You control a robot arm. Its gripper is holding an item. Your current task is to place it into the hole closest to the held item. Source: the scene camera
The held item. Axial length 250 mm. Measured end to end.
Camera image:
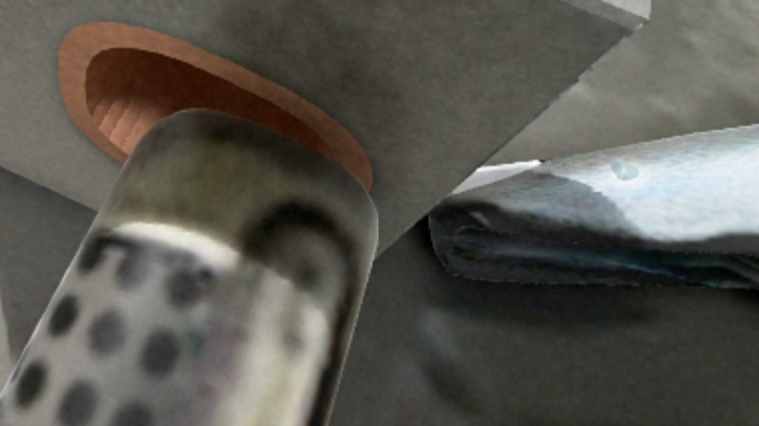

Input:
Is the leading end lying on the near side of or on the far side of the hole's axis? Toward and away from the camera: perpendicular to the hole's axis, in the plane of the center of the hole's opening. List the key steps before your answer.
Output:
Leading end at [263, 172], hole at [203, 142]
Gap along the axis ≈ 1.8 mm
Pushed straight in, it lands at [267, 161]
Its miss has a component of 9.6 px to the near side
Scale that way ≈ 3.22 px/mm
Offset = 9.6 / 3.22 = 3.0 mm
=> near side
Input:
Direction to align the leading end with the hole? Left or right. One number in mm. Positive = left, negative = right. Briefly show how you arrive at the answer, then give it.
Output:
Leading end at [263, 172], hole at [203, 142]
Gap along the axis ≈ 1.8 mm
Pushed straight in, it lands at [267, 161]
Its miss has a component of 65.9 px right
Scale that way ≈ 7.11 px/mm
Offset = 65.9 / 7.11 = 9.3 mm
=> 9.3
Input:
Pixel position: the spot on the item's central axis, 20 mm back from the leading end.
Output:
[205, 308]
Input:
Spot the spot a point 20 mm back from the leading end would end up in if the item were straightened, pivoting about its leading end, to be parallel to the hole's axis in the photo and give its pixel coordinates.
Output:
[204, 308]
